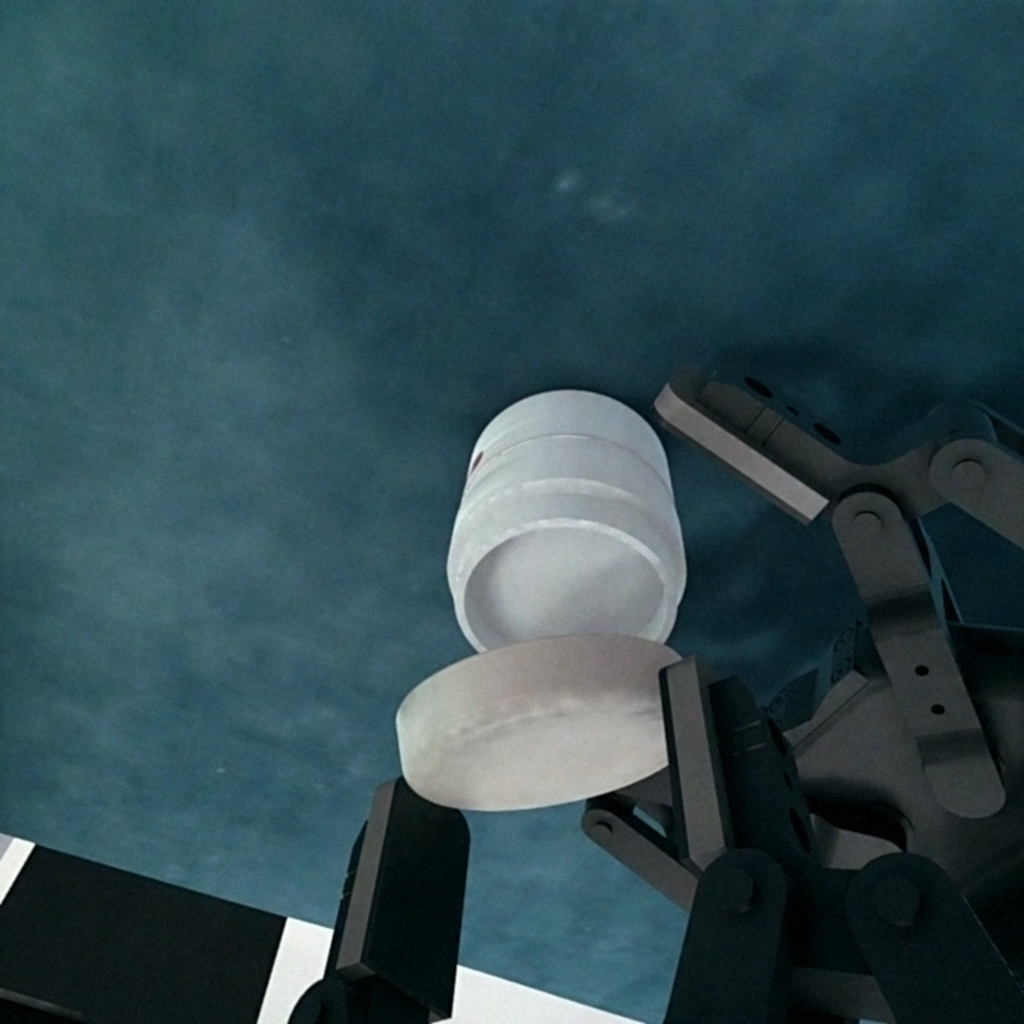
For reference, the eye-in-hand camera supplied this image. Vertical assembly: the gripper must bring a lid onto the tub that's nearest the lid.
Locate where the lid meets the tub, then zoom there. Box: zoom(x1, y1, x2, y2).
zoom(260, 310, 820, 870)
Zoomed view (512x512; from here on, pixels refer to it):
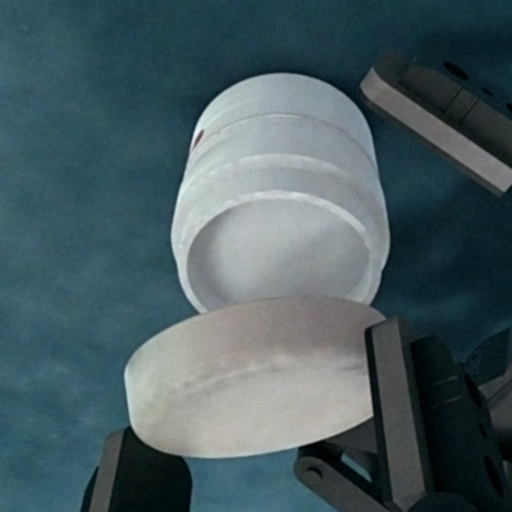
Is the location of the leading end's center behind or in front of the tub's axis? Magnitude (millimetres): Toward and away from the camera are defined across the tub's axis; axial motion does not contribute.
behind, 9.3 mm
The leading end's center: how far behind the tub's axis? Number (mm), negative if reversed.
9.3
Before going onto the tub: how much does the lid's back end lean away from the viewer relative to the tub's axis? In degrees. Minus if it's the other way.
20
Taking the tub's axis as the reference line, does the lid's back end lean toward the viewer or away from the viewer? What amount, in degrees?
away, 20 degrees
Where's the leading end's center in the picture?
[258, 358]
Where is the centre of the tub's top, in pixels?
[278, 272]
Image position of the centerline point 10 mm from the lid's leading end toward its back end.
[267, 404]
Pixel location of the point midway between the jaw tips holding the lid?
[270, 414]
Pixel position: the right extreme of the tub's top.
[381, 277]
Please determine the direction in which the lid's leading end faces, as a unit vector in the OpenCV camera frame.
[-0.16, -0.81, 0.57]
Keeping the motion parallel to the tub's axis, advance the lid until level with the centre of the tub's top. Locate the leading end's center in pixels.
[261, 303]
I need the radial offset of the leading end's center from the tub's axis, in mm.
10.0 mm
